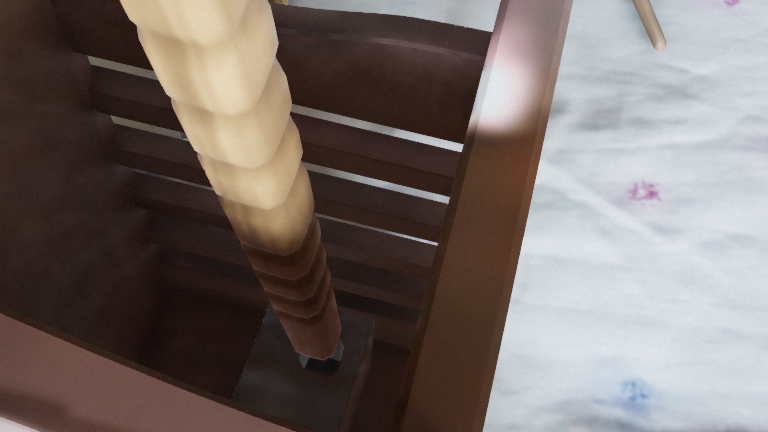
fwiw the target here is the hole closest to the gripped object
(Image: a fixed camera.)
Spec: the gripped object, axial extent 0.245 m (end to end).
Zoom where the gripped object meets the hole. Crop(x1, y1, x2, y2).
crop(190, 170, 430, 410)
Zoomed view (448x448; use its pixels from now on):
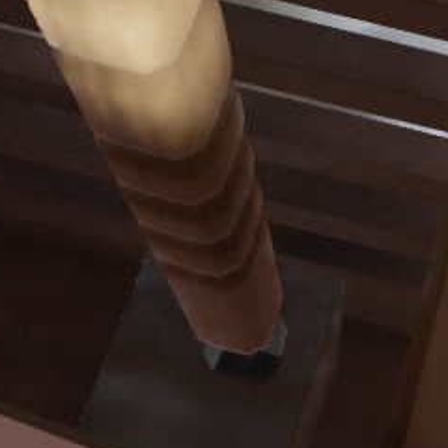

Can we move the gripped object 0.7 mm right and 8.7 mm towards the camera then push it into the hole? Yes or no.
No. That move goes the wrong way. Tilt the gripped object's top 3° right and 8° away from the camera, pivoting on its leading end. Shift the gripped object 0.7 mm right and 8.7 mm away from the camera. Then push it straight in.

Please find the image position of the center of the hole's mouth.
[245, 342]

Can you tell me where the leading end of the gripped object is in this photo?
[236, 311]

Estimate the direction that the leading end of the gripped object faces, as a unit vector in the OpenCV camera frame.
[0.00, 0.33, 0.94]

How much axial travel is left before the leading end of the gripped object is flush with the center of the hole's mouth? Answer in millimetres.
33.0 mm

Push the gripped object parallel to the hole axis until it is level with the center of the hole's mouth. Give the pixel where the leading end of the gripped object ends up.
[242, 424]
